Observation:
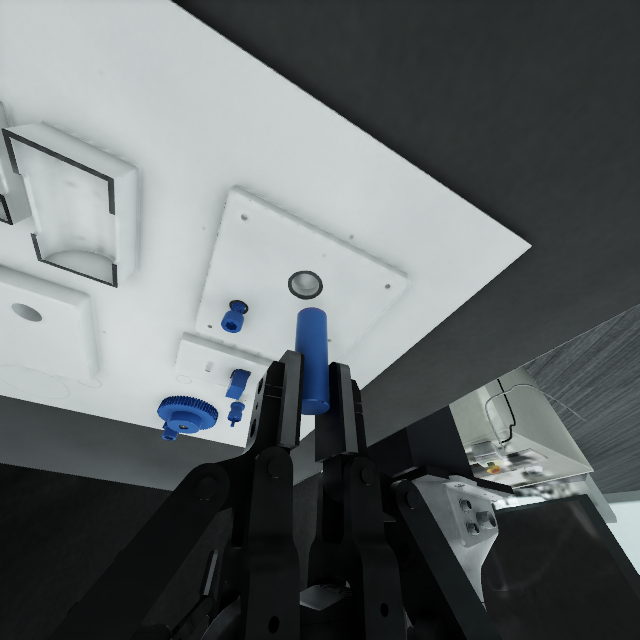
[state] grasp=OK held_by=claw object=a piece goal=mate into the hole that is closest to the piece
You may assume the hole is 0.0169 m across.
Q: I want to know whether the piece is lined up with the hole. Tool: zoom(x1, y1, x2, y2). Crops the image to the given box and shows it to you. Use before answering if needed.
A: zoom(190, 240, 410, 460)
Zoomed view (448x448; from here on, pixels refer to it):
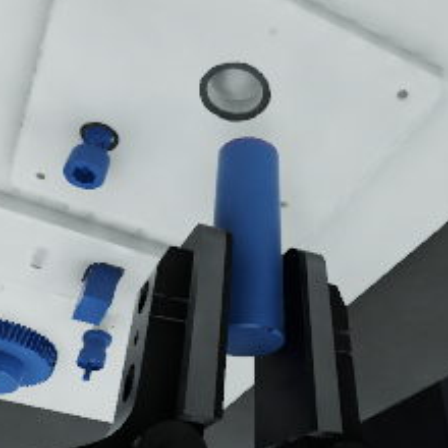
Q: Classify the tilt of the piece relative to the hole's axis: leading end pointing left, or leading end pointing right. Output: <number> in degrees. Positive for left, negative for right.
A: 3
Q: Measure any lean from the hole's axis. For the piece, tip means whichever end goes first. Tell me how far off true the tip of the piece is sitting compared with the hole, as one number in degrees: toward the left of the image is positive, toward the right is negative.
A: 3°
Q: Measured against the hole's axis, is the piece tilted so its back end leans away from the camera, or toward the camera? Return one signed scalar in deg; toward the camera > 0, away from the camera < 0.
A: -5
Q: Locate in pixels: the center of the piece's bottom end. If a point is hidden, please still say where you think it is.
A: (248, 156)
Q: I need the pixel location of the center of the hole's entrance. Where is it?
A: (234, 92)
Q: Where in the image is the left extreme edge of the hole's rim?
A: (206, 89)
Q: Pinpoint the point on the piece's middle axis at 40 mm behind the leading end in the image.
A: (245, 298)
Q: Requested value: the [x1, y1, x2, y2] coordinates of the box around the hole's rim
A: [206, 68, 262, 114]
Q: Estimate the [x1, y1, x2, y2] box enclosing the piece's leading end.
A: [217, 135, 278, 176]
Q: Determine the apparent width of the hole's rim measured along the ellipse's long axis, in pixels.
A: 57 px
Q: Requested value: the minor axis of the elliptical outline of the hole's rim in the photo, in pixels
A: 46 px
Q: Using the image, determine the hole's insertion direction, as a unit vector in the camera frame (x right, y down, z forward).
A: [0.03, -0.69, 0.73]
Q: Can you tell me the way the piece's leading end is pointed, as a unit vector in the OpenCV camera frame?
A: [0.00, -0.76, 0.65]
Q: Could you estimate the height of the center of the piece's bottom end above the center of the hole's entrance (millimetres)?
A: 29.9 mm
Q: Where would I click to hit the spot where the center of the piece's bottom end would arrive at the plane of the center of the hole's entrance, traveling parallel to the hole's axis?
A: (254, 89)
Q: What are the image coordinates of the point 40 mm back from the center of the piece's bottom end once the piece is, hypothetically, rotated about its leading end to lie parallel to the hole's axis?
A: (237, 288)
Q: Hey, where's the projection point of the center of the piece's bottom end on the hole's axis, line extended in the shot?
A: (226, 160)
